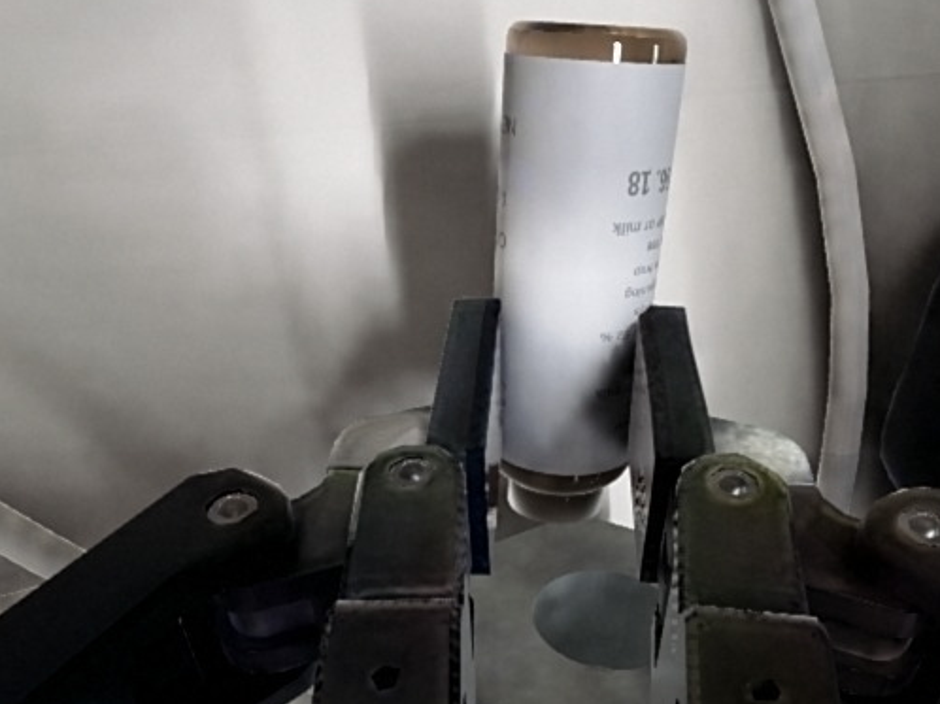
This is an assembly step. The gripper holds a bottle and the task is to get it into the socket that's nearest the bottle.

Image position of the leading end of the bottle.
x=555, y=500
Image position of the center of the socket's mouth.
x=607, y=616
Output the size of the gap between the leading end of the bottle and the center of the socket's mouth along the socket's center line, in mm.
11.8
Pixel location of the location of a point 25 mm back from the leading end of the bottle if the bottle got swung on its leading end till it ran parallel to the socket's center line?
x=568, y=364
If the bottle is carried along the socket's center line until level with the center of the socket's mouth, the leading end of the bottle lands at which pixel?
x=549, y=555
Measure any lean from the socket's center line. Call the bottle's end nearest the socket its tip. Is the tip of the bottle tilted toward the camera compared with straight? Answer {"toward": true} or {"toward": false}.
{"toward": true}
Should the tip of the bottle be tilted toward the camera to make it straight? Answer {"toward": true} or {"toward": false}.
{"toward": false}
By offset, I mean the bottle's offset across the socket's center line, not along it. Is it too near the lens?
No
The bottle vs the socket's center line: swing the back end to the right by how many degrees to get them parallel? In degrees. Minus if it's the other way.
1
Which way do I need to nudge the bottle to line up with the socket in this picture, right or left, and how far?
Right, 11.1 mm
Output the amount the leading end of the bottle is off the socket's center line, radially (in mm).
18.4
